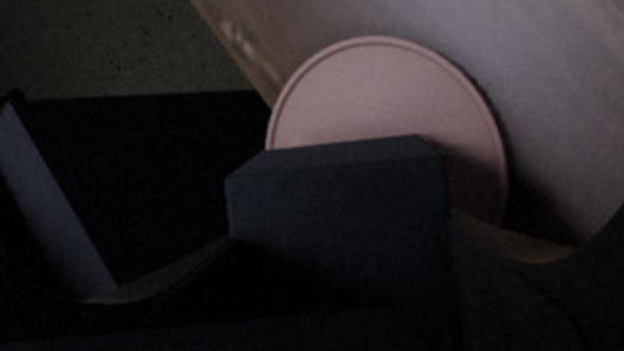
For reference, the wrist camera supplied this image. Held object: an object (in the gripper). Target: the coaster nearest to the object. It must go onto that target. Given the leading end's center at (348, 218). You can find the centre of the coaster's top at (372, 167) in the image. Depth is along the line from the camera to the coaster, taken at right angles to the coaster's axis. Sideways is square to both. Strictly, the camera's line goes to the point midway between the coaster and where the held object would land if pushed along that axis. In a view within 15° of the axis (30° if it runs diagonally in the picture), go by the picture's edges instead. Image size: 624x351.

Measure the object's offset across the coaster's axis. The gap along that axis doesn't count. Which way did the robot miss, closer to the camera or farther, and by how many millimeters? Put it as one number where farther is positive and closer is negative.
+8.3 mm
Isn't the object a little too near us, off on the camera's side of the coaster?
No
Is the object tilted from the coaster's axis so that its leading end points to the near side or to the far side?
far side
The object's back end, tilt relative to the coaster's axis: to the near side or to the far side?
near side
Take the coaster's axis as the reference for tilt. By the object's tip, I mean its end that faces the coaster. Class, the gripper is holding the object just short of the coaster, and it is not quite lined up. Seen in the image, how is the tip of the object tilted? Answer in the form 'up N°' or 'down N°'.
up 11°
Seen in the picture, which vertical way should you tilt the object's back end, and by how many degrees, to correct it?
Up, 11°
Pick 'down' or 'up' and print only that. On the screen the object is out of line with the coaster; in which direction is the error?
down
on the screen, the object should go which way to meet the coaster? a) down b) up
b
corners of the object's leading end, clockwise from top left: (260, 150), (418, 133), (436, 287), (278, 303)
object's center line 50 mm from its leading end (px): (345, 271)
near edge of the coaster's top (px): (484, 114)
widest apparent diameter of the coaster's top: 253 px
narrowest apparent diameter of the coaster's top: 223 px
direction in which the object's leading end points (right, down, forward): [0.04, 0.00, 1.00]
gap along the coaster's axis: 16.0 mm
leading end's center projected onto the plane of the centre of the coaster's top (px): (368, 208)
